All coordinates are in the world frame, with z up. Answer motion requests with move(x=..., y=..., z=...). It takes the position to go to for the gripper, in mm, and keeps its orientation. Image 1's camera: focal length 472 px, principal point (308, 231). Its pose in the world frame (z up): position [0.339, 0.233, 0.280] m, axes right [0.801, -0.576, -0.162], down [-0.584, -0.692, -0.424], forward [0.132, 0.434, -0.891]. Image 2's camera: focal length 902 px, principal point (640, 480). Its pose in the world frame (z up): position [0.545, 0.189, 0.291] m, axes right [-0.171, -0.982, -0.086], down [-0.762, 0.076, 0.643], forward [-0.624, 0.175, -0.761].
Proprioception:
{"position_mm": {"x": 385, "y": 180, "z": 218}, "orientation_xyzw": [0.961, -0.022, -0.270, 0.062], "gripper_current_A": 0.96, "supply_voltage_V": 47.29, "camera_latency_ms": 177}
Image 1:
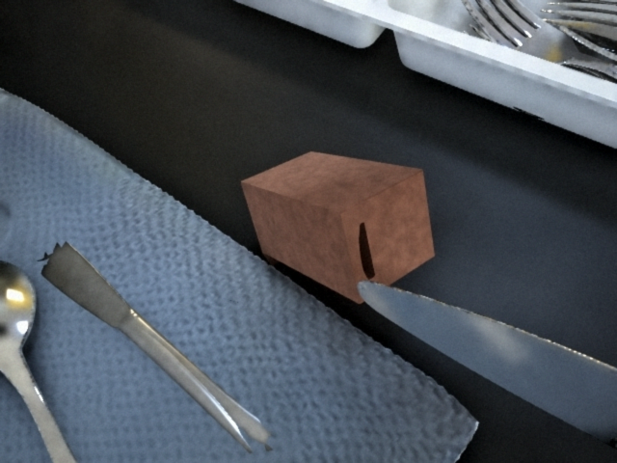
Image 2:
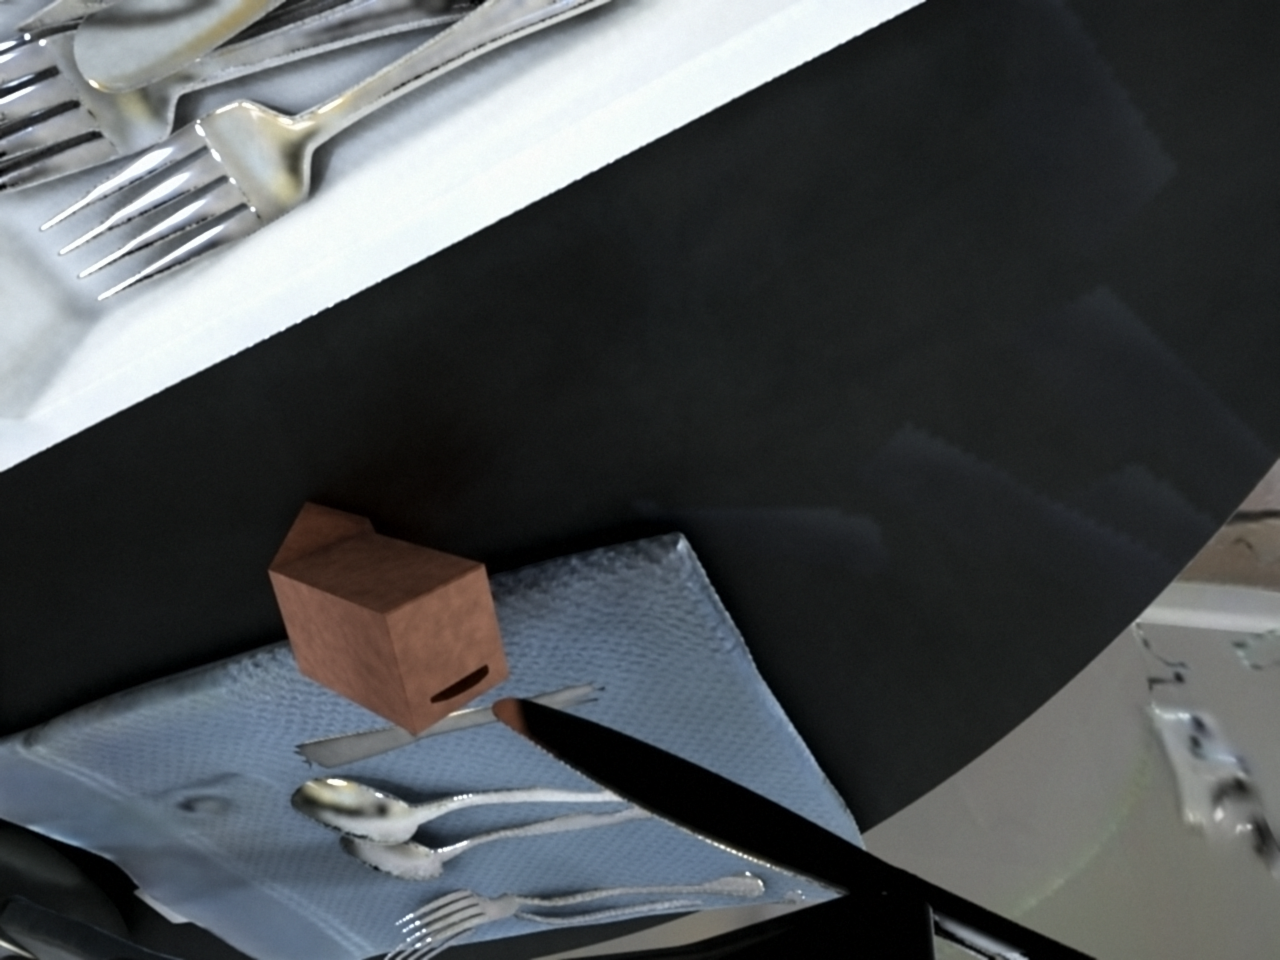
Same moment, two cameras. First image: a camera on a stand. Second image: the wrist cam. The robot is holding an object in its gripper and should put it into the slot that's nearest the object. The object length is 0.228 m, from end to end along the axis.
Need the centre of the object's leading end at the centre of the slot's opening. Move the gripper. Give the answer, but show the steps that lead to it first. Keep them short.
Now at {"x": 385, "y": 180, "z": 218}
Move by {"x": 8, "y": 7, "z": 1}
x: 385 + 8 = 393
y: 180 + 7 = 187
z: 218 + 1 = 219
Answer: move(x=393, y=187, z=219)
